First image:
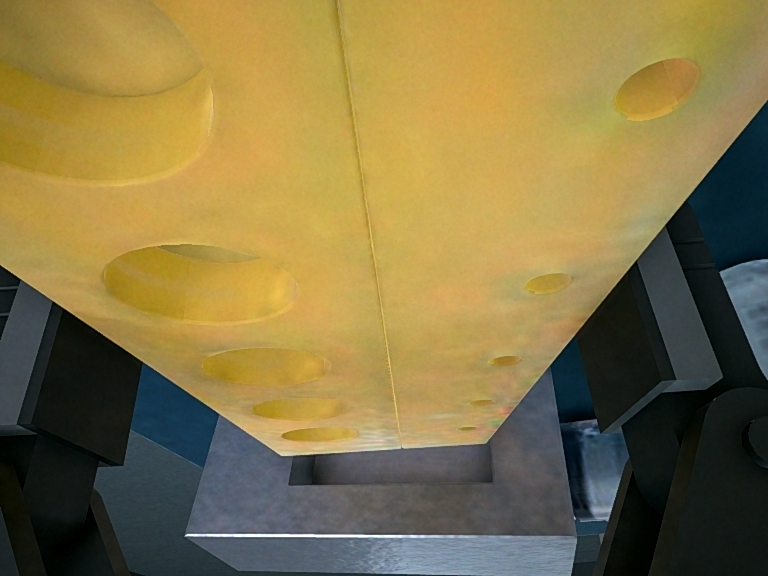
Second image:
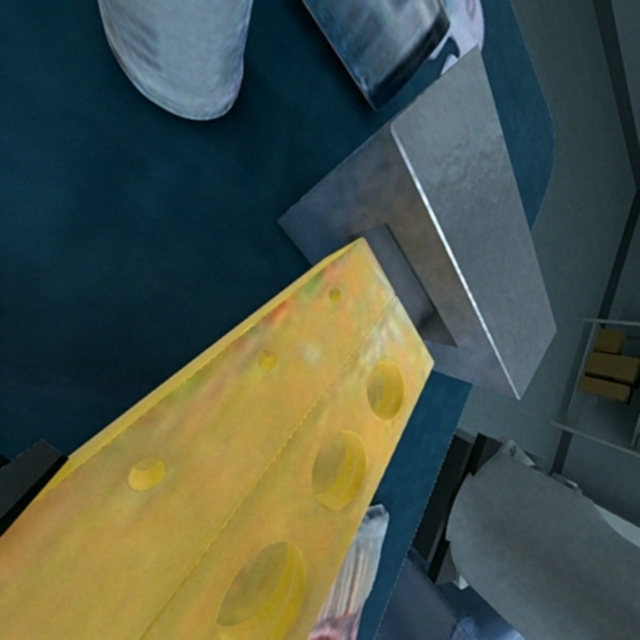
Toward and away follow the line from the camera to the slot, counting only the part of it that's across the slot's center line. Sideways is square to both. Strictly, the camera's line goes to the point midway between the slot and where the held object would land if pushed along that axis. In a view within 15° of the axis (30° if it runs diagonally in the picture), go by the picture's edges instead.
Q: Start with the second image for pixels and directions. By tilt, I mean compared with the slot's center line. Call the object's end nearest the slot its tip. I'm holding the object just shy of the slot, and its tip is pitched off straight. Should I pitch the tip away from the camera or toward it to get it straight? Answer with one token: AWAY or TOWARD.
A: TOWARD

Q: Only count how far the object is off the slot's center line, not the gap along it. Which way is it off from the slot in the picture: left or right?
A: Left

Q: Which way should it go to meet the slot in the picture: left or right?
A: Right

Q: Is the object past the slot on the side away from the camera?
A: Yes

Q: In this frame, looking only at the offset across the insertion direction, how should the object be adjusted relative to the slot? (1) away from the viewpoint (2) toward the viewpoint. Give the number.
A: 2

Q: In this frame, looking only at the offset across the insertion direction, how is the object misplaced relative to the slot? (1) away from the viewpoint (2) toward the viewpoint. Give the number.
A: 1

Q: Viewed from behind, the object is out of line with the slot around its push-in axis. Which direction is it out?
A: Counterclockwise

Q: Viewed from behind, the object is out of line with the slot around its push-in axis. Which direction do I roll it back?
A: Clockwise

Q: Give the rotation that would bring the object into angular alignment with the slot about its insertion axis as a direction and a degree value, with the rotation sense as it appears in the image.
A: clockwise 4.8 deg
